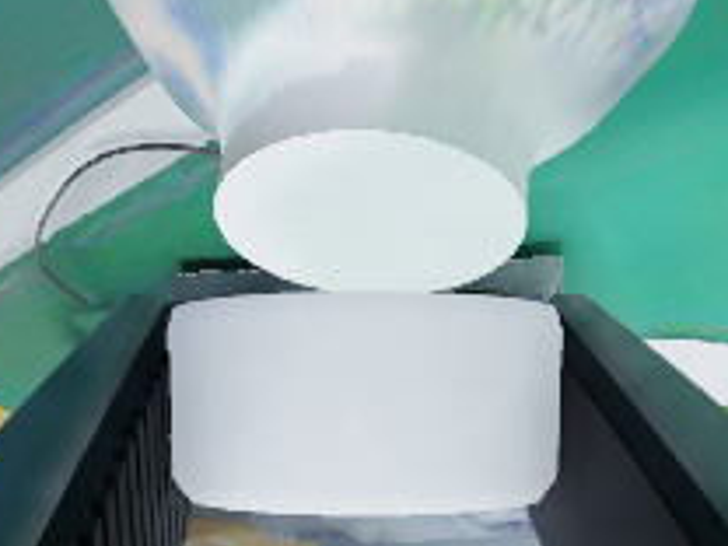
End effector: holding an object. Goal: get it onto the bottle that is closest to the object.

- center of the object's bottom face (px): [364, 311]
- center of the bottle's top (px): [369, 222]
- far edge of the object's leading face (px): [359, 326]
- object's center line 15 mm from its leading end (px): [364, 475]
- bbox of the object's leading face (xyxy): [168, 290, 558, 326]
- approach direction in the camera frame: [0.06, -0.93, 0.37]
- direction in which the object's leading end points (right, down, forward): [0.00, -1.00, 0.00]
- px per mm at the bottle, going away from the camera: 5.4
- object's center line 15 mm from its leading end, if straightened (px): [354, 467]
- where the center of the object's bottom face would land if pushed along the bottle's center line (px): [369, 221]
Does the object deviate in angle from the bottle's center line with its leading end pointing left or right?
left
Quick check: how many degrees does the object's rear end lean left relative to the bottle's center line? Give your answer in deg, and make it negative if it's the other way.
-4
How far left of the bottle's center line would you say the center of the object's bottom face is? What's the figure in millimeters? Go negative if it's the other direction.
0.0
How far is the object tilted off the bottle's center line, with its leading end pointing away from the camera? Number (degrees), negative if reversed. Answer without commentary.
-22
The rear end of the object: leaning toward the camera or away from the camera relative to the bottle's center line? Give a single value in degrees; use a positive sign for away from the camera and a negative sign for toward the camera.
+22
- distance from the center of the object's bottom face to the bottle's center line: 0.2 mm
